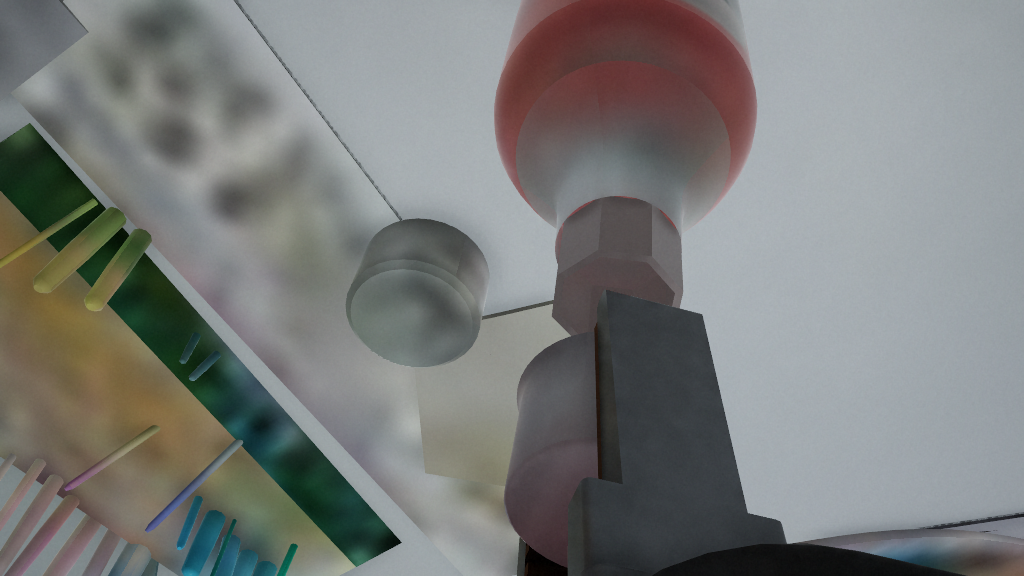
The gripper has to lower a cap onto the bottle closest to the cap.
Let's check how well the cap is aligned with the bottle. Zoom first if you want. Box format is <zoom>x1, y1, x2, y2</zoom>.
<zoom>410, 140, 780, 510</zoom>
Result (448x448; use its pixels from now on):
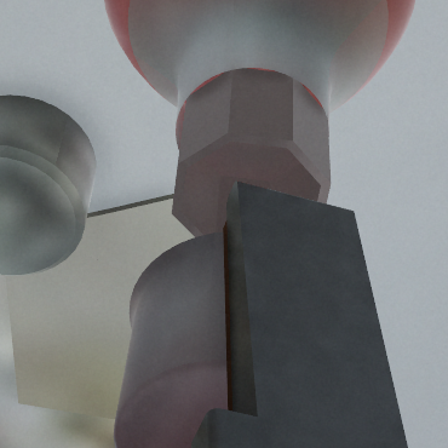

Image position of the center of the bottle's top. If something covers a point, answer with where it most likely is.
[249, 198]

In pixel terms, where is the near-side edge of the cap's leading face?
[250, 230]

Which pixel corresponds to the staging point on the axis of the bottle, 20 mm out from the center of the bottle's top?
[244, 287]

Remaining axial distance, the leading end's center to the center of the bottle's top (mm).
25.0 mm

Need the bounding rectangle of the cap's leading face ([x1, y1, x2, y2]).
[129, 231, 366, 404]

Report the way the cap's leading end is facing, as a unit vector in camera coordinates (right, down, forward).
[0.14, -0.59, 0.79]

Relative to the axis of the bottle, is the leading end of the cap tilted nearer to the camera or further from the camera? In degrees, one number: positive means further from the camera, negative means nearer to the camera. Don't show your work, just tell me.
0

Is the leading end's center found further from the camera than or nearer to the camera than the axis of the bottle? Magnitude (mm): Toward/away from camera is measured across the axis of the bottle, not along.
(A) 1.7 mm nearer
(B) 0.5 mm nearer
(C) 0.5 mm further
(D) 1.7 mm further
D

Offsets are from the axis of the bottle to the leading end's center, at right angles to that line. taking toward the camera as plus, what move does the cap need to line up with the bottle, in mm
+1.7 mm

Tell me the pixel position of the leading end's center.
[246, 322]

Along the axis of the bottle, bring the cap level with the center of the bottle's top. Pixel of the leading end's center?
[251, 208]

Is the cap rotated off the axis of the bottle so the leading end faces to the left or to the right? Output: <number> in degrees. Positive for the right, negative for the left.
1
